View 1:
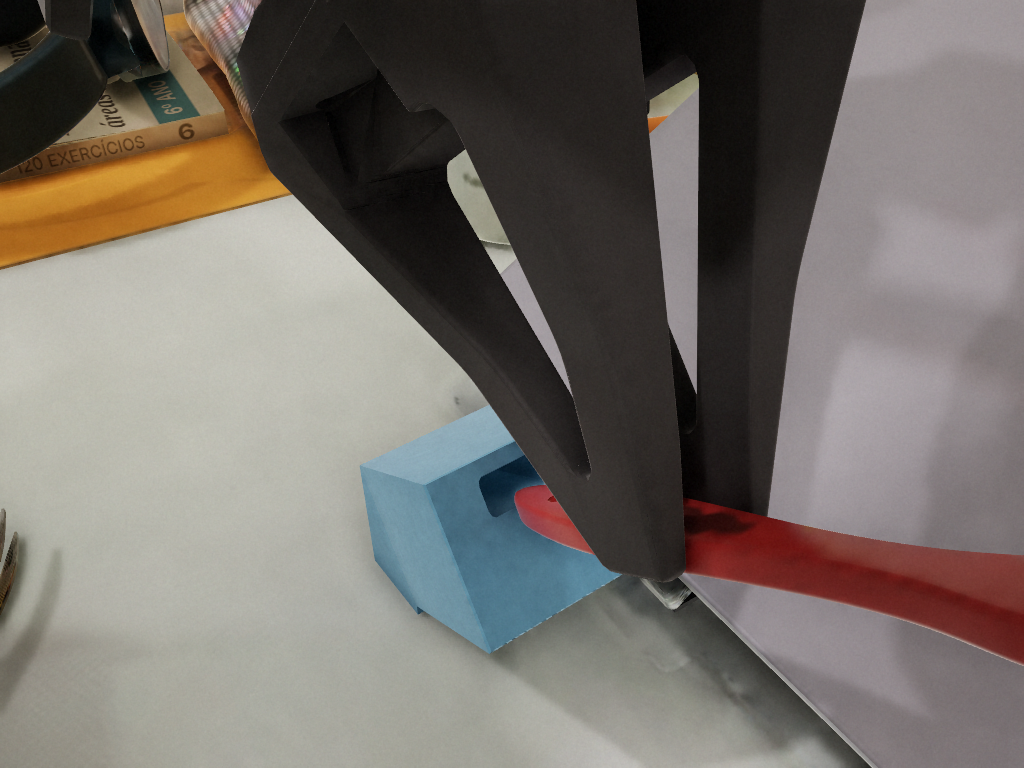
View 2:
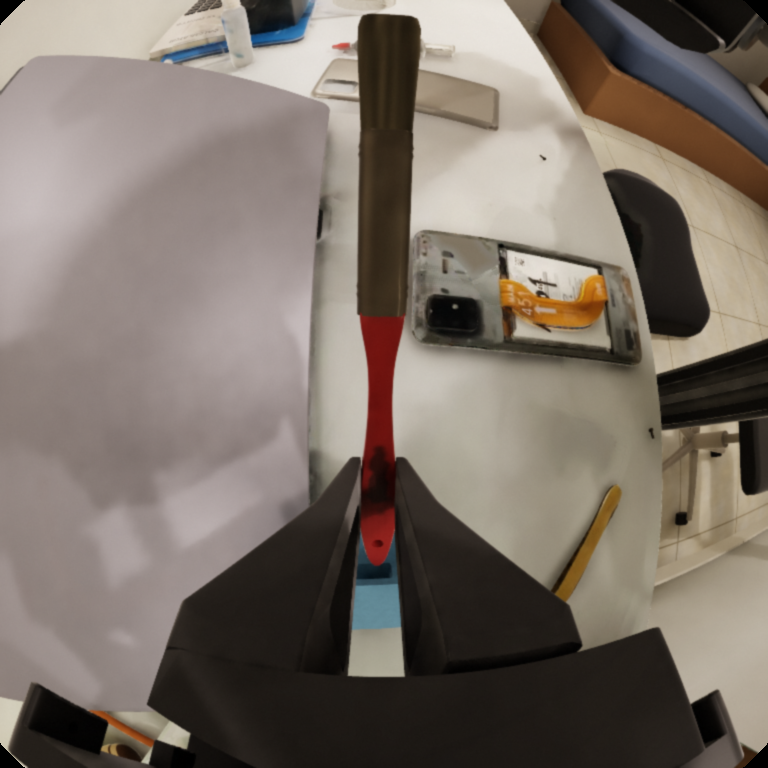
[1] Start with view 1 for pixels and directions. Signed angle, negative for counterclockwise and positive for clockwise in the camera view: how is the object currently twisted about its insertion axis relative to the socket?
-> 2°
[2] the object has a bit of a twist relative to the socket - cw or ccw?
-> cw
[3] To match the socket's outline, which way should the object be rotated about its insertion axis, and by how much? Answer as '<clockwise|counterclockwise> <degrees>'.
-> counterclockwise 2
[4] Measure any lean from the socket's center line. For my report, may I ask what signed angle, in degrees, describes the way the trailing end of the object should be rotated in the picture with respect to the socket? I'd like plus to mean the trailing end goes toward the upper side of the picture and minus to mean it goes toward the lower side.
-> -2°
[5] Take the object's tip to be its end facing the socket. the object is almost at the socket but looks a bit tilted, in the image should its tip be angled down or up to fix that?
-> its tip should be angled up.
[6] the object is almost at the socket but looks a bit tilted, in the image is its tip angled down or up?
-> its tip is angled down.
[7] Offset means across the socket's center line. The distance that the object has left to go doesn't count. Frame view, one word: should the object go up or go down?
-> up
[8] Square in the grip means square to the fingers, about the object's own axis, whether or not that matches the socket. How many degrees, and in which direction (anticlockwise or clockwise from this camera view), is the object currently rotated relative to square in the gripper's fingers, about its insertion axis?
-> 3°, anticlockwise
